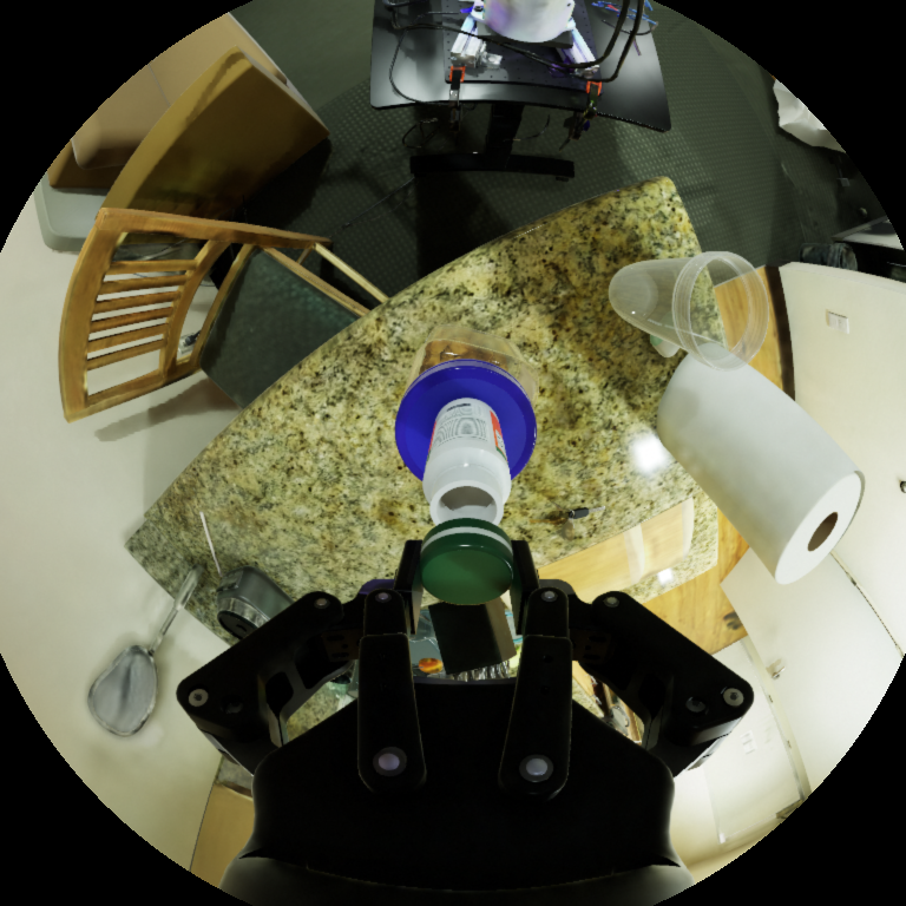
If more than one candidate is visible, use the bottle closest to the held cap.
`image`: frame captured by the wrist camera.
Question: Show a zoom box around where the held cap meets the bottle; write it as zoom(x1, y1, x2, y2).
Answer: zoom(350, 440, 570, 660)
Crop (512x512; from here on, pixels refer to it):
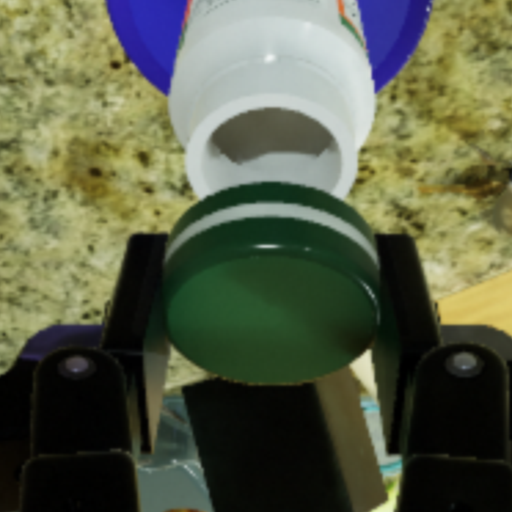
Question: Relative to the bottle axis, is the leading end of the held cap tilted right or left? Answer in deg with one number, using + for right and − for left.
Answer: 1
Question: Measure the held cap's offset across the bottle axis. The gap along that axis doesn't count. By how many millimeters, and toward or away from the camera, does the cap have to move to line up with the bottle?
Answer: 5.2 mm away from the camera.
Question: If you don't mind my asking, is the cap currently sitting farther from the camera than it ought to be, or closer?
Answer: closer
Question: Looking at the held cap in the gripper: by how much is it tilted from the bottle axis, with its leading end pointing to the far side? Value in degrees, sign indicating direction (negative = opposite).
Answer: -2
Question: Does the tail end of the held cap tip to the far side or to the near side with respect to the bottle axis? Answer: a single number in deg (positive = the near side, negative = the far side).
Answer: -2
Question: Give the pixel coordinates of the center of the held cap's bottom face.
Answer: [271, 261]
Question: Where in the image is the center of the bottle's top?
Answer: [271, 166]
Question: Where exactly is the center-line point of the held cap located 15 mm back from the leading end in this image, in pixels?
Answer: [270, 325]
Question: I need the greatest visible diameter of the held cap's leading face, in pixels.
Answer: 212 px
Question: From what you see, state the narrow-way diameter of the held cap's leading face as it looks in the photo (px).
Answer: 145 px
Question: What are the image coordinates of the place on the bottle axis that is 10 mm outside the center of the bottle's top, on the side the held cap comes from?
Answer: [271, 195]
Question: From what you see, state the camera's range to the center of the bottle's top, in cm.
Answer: 17.4 cm
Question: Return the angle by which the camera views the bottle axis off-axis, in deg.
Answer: 38°
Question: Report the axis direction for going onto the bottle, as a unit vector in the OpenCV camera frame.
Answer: [0.04, -0.48, 0.88]
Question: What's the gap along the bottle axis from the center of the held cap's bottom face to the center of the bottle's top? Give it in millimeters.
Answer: 34.6 mm
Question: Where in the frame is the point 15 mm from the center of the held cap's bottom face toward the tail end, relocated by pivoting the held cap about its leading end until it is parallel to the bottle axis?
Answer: [271, 323]
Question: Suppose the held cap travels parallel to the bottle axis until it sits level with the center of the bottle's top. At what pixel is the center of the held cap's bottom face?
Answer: [272, 147]
